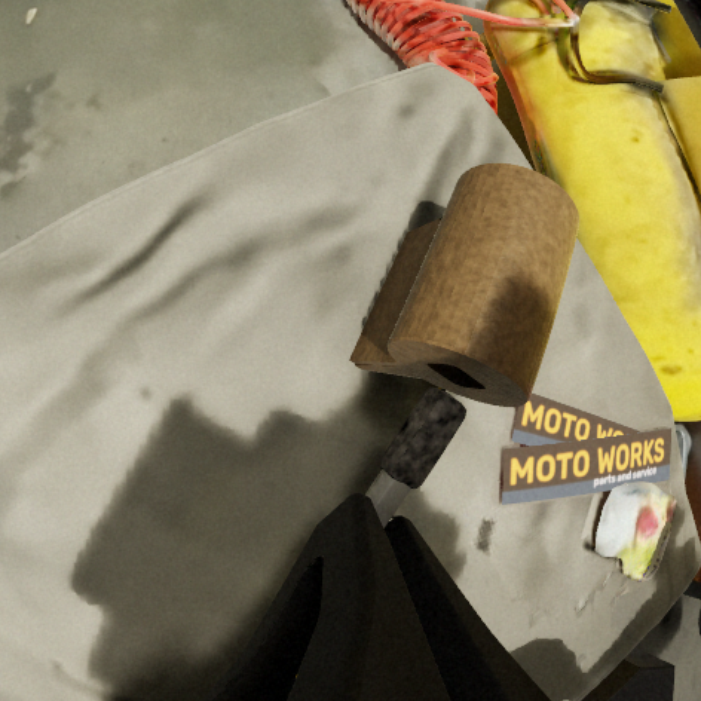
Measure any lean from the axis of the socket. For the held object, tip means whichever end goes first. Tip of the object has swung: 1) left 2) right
2
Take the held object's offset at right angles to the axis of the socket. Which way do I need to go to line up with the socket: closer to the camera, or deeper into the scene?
Deeper into the scene.
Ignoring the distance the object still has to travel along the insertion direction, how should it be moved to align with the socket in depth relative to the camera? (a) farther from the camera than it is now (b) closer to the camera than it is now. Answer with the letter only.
a
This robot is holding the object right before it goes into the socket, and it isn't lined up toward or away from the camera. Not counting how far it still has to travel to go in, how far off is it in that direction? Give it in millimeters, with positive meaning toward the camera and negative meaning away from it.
+5.3 mm
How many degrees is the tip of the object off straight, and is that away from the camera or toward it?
5°, toward the camera
